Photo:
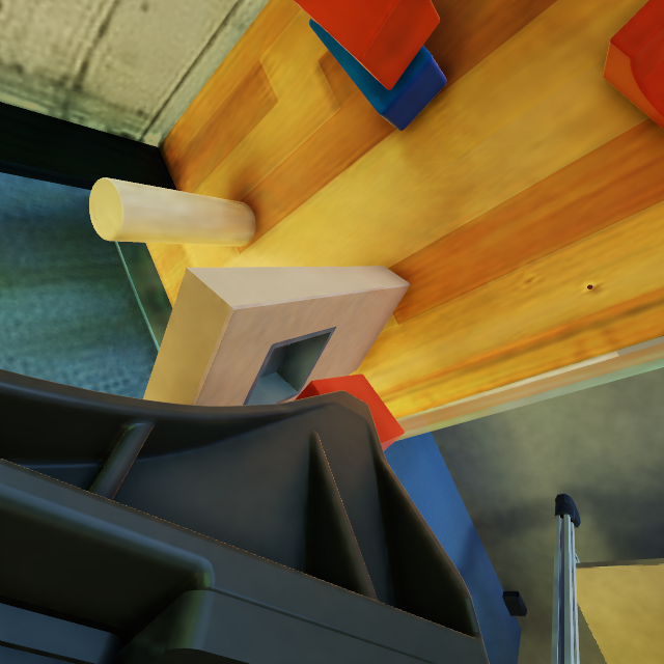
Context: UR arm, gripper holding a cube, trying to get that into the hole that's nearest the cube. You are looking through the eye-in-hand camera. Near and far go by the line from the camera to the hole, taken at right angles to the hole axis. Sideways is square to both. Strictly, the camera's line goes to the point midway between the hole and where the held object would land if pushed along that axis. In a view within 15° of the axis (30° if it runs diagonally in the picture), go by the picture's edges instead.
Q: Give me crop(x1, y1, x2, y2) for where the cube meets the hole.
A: crop(200, 240, 430, 470)
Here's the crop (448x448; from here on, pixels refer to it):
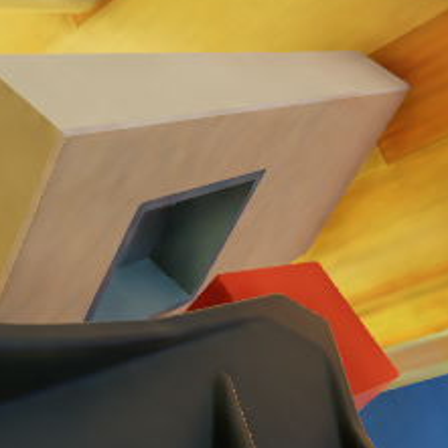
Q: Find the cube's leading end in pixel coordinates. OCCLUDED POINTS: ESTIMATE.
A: (228, 311)
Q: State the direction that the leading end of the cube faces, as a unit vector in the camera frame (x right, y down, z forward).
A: [-0.54, -0.73, 0.42]
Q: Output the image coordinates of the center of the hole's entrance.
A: (171, 260)
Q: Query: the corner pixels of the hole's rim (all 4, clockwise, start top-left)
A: (144, 211), (256, 179), (190, 296), (75, 352)
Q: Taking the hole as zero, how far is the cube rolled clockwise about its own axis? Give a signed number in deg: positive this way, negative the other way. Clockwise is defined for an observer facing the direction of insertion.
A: 2
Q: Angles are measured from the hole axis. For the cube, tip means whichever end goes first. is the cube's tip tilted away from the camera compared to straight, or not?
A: yes
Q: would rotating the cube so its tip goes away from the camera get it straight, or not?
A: no
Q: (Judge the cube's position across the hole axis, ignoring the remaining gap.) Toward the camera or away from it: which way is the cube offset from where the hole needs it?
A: Away
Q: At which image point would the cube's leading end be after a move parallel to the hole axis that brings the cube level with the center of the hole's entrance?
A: (177, 266)
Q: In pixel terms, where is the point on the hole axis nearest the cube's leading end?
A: (223, 307)
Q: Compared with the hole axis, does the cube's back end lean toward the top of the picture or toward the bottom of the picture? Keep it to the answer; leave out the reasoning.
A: down
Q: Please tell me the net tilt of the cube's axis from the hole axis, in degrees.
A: 15 degrees
